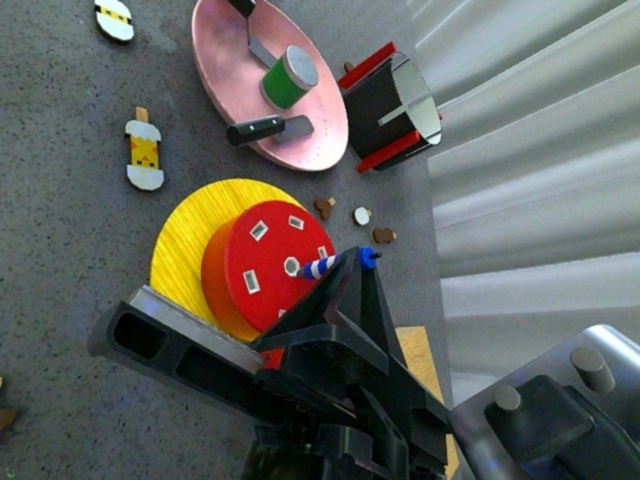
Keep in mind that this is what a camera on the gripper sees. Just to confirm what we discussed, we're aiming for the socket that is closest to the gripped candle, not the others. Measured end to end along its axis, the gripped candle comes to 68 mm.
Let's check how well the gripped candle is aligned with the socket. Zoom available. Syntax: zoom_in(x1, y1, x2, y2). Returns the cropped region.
zoom_in(260, 250, 360, 350)
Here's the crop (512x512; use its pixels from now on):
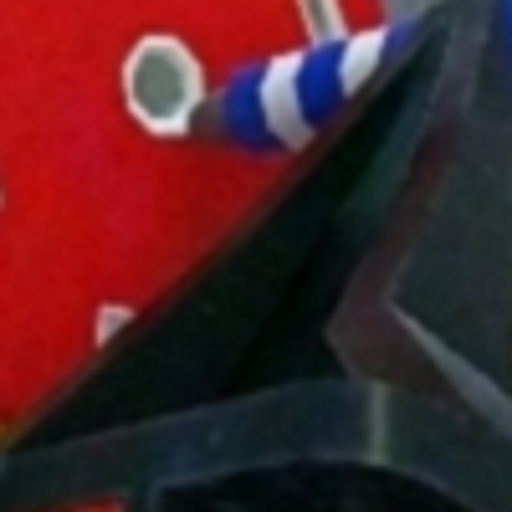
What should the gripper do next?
Move the gripped candle 6.6 mm toward the top of the picture and 3.0 mm away from the viewer. Then guide it straight in.
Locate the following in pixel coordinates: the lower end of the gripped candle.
x=201, y=125
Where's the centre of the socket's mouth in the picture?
x=165, y=85
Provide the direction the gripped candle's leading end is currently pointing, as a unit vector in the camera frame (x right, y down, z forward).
[-0.70, 0.24, 0.68]
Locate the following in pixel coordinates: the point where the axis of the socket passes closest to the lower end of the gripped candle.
x=204, y=74
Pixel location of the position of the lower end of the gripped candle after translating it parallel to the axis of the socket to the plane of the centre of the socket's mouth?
x=161, y=135
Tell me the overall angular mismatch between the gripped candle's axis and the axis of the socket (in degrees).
0.5
